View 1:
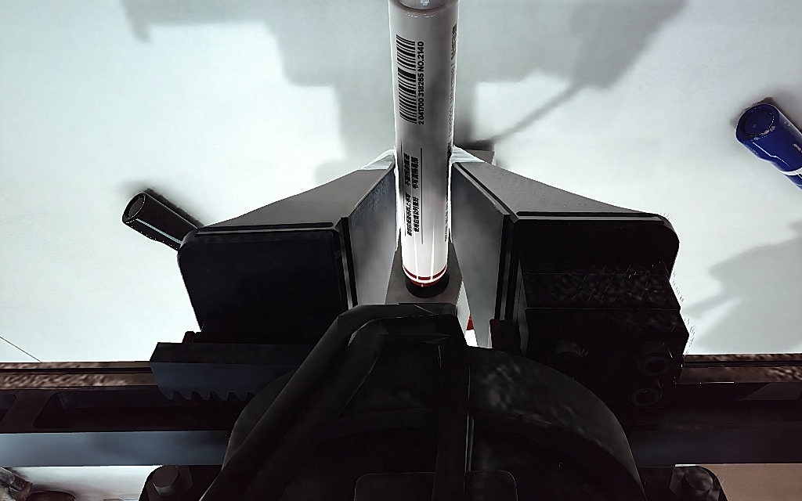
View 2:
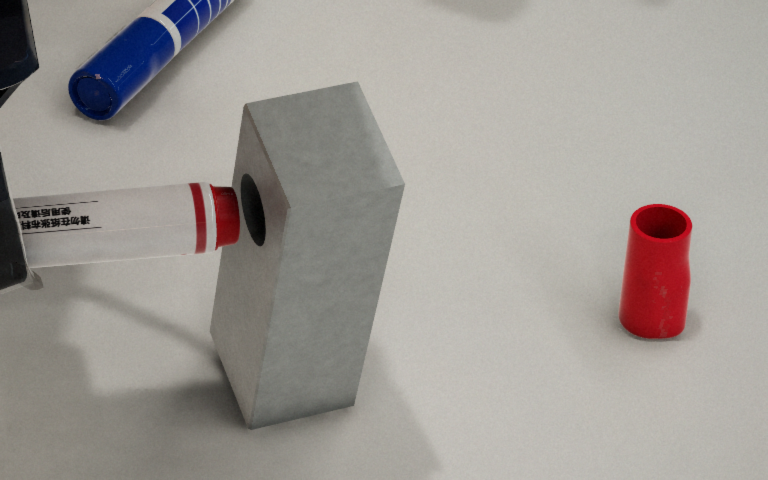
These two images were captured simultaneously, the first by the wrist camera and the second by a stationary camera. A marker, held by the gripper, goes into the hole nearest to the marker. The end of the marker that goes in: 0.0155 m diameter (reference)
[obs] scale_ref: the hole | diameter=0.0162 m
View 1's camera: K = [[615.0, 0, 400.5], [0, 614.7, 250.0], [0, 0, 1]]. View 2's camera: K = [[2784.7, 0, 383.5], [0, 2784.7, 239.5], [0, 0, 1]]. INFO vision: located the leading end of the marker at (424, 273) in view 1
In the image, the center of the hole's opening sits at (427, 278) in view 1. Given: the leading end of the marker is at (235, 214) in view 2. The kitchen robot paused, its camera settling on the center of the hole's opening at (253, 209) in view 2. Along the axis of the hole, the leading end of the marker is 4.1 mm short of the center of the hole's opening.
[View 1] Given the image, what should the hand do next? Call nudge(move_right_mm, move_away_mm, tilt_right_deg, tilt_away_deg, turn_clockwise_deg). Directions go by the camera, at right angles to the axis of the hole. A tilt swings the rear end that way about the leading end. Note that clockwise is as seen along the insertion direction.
nudge(0.2, 0.0, -8, 4, 0)
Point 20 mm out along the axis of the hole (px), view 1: (417, 248)
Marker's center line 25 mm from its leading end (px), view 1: (424, 233)
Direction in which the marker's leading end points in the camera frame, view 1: [0.03, 0.54, 0.84]
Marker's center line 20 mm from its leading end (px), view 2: (144, 221)
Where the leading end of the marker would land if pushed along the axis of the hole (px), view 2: (253, 210)
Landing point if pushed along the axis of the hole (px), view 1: (426, 279)

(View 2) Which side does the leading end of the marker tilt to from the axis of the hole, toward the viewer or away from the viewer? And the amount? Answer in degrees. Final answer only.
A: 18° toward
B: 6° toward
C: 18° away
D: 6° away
B

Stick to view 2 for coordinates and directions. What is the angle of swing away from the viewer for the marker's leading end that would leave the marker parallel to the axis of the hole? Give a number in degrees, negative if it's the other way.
+6
